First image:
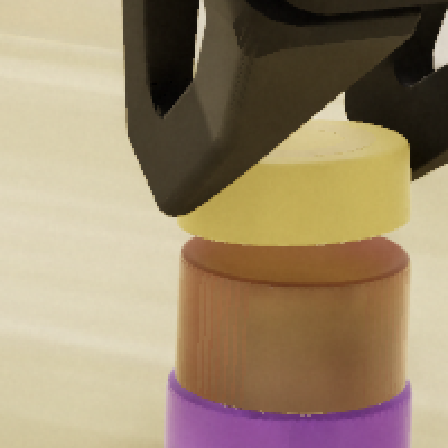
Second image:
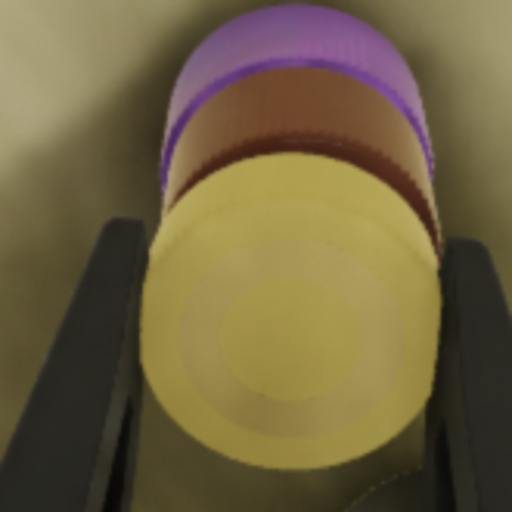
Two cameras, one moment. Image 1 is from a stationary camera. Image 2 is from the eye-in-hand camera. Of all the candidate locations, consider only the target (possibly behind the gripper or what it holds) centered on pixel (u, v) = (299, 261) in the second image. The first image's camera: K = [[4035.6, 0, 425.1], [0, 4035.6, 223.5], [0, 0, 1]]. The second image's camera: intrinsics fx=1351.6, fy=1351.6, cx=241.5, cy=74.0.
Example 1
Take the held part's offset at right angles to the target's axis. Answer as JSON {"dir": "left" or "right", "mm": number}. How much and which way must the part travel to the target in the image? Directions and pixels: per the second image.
{"dir": "right", "mm": 1}

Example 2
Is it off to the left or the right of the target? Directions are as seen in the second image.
left

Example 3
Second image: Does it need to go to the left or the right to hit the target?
right

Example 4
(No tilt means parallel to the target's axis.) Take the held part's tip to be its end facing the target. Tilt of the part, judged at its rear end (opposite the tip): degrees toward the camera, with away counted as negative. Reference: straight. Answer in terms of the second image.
5°

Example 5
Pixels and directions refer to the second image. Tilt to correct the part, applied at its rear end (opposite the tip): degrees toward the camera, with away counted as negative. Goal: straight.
-5°

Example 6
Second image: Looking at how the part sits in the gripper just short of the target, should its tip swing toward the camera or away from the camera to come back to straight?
Its tip should swing 5° toward the camera.
